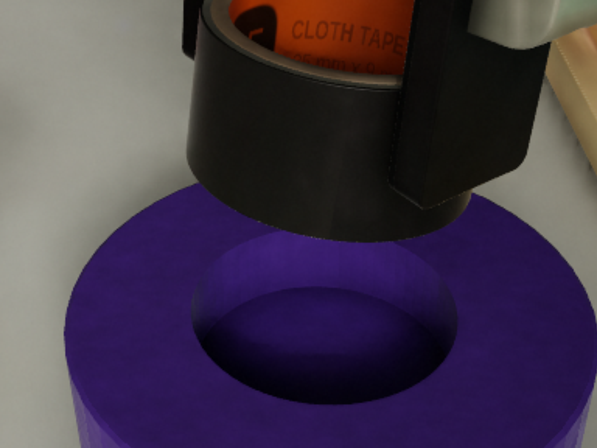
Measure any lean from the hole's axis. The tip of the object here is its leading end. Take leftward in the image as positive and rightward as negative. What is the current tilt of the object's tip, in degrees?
8°

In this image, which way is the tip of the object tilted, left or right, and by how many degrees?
Left, 8 degrees

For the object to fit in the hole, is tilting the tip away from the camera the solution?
Yes
